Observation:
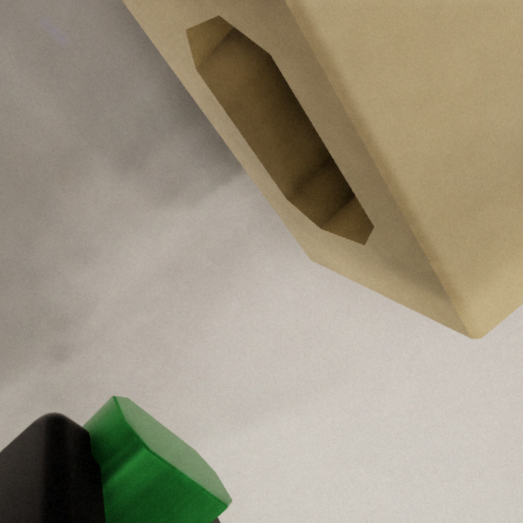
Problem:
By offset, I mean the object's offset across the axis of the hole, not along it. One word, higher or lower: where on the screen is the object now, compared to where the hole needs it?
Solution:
lower
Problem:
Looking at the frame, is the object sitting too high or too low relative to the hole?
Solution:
Too low
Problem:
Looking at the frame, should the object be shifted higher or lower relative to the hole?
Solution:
Higher
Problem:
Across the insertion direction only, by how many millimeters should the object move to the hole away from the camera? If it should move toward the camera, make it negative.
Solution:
-10 mm
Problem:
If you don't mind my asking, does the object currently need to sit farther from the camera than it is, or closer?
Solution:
closer
